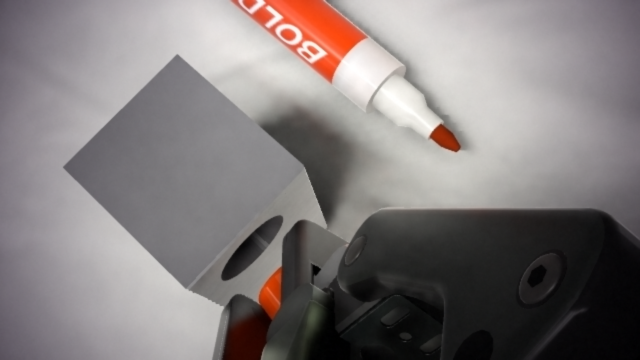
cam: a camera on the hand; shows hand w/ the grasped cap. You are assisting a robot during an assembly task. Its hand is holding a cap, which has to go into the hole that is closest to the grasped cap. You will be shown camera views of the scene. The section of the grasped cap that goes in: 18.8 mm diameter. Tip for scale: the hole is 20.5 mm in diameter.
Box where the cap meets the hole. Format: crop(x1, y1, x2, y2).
crop(200, 160, 370, 330)
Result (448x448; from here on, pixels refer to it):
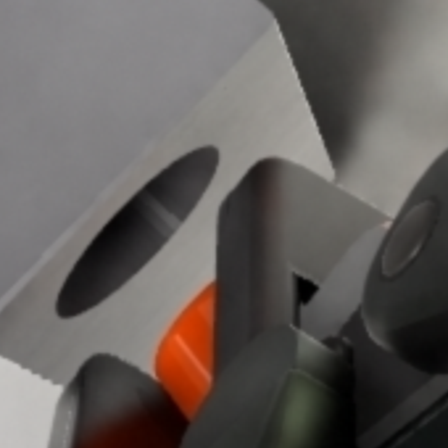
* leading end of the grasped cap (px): (227, 311)
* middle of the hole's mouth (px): (139, 232)
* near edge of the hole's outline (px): (117, 211)
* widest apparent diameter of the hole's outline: 231 px
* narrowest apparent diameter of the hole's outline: 57 px
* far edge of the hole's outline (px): (159, 251)
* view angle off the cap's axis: 70.6 deg
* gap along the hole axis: 11.3 mm
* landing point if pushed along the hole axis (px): (134, 224)
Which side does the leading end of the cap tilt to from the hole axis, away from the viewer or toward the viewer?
away
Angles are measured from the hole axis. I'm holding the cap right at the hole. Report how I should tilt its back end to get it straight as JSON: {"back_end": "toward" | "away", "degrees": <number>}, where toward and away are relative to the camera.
{"back_end": "away", "degrees": 8.4}
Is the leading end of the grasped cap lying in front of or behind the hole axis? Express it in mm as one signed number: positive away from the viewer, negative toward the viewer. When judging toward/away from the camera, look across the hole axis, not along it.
-3.0
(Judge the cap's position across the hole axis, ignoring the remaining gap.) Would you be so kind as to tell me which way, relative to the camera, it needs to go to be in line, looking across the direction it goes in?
Away from the camera
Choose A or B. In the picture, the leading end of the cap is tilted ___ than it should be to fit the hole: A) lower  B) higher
B
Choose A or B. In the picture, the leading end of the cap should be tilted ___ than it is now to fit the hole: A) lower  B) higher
A
